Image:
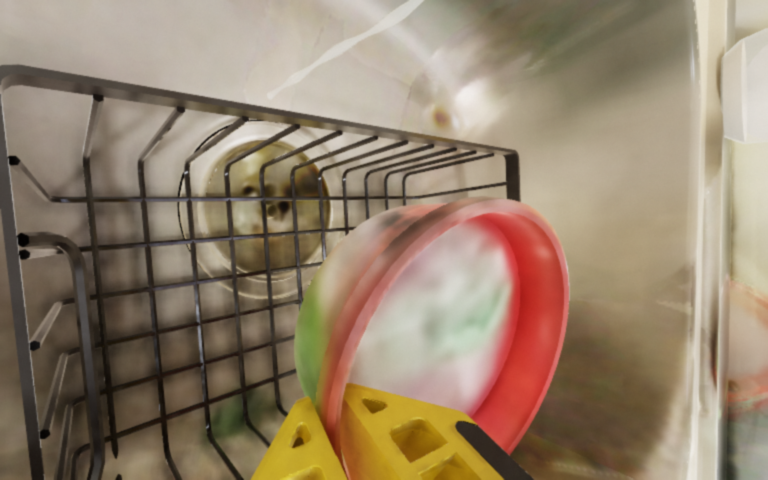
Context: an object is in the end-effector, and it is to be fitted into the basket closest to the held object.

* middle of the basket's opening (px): (382, 298)
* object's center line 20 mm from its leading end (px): (435, 338)

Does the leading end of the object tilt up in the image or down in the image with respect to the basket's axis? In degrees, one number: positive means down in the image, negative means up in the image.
-14

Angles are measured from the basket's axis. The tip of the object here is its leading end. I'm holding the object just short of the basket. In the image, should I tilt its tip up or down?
Down
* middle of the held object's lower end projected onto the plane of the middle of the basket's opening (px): (365, 310)
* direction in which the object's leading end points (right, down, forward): [-0.57, -0.22, 0.79]
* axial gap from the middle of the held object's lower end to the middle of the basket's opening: 25.6 mm

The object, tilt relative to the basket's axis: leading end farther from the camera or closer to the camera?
farther

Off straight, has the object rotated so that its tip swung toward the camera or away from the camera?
Away from the camera

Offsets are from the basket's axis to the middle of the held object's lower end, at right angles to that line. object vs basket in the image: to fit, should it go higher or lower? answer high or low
high

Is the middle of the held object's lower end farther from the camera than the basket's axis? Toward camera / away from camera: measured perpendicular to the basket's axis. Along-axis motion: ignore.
no

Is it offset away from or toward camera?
Toward
